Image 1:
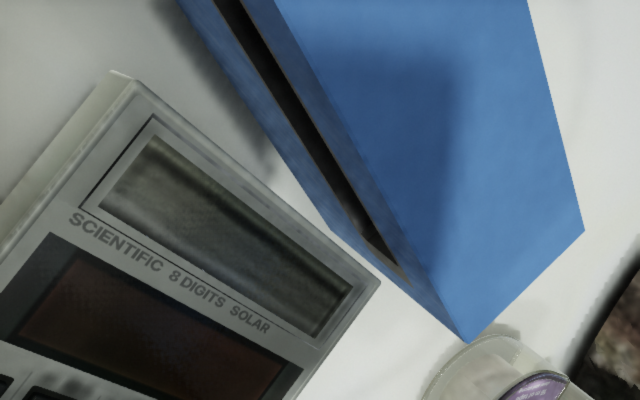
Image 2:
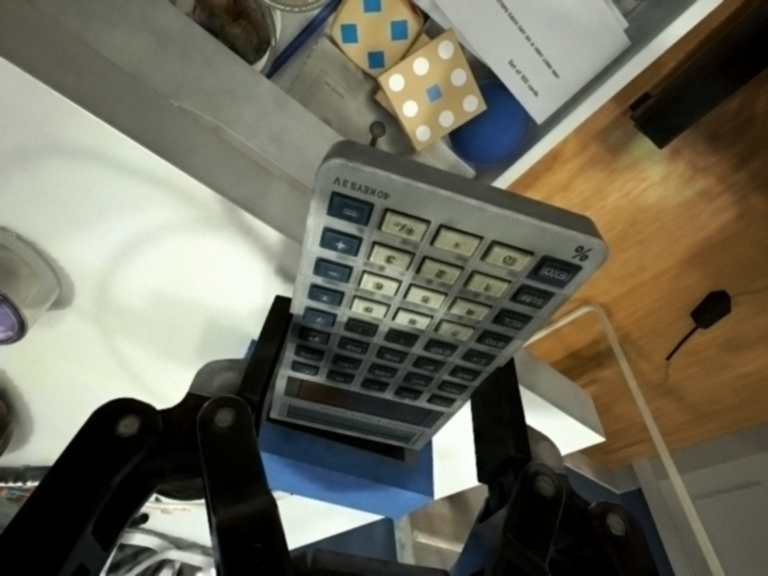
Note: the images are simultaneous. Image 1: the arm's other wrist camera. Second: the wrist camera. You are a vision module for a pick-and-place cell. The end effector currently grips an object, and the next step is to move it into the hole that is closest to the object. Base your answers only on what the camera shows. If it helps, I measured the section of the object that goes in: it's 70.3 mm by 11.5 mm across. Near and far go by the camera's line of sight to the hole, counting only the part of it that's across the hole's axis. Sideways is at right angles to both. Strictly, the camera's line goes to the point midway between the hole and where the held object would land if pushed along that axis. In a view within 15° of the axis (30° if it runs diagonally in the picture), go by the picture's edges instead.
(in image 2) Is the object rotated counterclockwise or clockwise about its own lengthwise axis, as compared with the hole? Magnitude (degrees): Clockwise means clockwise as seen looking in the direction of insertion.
clockwise, 1°

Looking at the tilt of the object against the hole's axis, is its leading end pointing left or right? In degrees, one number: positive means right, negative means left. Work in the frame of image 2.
7

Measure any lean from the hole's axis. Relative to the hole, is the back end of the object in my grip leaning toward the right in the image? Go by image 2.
No

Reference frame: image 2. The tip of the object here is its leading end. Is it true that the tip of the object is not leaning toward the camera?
Yes

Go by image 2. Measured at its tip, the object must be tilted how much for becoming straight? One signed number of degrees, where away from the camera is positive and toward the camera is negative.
-10°

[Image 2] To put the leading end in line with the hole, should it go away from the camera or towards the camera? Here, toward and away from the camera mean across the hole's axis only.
away

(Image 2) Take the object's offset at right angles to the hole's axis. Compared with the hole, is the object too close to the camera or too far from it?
Too close

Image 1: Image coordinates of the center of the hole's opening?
[311, 139]

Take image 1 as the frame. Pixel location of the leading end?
[269, 191]

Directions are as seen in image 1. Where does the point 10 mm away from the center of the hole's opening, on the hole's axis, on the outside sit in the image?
[270, 174]

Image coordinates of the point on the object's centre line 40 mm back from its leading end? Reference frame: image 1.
[129, 373]

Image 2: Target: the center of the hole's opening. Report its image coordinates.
[340, 429]

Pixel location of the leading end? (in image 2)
[348, 423]

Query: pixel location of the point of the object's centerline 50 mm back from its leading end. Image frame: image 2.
[377, 370]

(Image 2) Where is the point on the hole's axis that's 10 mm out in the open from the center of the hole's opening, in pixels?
[349, 420]

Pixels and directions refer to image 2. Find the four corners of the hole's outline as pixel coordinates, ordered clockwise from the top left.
[272, 395], [404, 436], [404, 461], [265, 421]

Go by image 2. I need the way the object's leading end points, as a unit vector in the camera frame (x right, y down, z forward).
[-0.28, 0.63, 0.72]

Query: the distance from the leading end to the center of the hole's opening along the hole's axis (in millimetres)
12.2 mm

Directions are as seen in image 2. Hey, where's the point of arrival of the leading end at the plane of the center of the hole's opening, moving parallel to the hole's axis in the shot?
[338, 433]

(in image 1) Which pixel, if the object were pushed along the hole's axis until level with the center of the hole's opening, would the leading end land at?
[320, 147]

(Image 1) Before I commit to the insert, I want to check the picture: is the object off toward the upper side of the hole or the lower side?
It's off toward the lower side in the picture.
